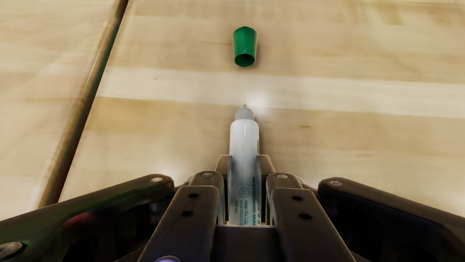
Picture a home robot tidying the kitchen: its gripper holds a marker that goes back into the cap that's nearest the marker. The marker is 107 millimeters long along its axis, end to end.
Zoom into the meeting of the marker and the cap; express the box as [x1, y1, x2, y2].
[160, 20, 310, 170]
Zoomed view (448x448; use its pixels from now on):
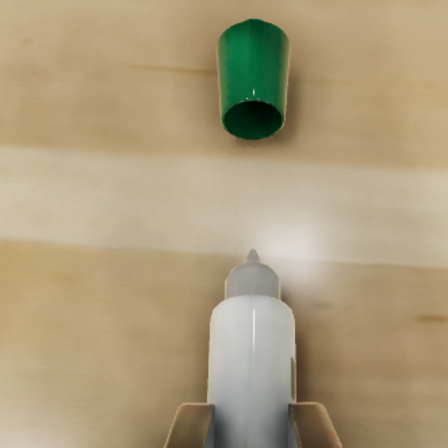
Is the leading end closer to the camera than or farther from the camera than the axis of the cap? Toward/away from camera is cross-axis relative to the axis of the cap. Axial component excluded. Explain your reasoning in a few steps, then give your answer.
Leading end at (253,250), cap at (252,120)
Gap along the axis ≈ 33.3 mm
Pushed straight in, it lands at (253,126)
Its miss has a component of 5.6 px farther from the camera
Scale that way ≈ 2.75 px/mm
Offset = 5.6 / 2.75 = 2.0 mm
Answer: farther
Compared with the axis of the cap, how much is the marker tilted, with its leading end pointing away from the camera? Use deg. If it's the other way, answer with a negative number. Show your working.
If it were straight, the marker would be seen about 61° from end-on
It's seen about 58° from end-on
Its tail end leans 61 - 58 = 3° closer to the camera, so its leading end points farther from the camera
Answer: 3
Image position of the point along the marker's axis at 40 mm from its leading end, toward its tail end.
(251,425)
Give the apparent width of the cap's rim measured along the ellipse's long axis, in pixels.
58 px
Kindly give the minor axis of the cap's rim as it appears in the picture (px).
38 px
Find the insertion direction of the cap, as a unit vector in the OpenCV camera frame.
[0.03, -0.93, 0.37]
